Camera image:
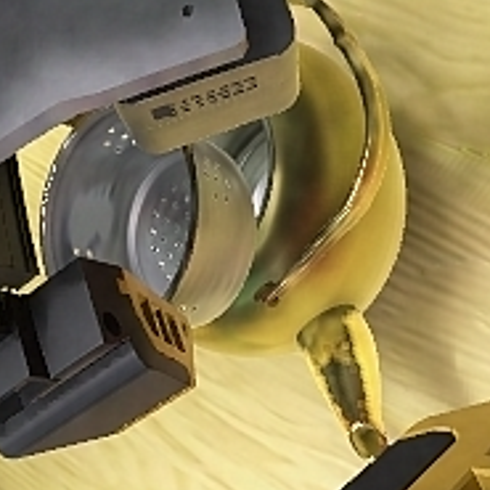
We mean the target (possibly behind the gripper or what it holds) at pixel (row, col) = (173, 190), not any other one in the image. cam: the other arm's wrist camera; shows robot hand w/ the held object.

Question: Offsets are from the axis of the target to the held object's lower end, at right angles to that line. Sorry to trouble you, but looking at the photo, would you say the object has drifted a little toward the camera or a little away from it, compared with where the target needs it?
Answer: toward

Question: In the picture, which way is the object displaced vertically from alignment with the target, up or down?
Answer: Down

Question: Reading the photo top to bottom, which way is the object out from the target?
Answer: Toward the bottom

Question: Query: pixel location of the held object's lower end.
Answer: [190, 235]

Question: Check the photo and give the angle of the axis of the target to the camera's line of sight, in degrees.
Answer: 40°

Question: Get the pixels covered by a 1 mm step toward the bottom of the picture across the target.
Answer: 2.7

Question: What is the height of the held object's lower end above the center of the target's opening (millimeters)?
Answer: 7.5 mm

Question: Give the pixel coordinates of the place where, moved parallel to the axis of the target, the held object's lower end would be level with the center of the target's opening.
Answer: [202, 238]
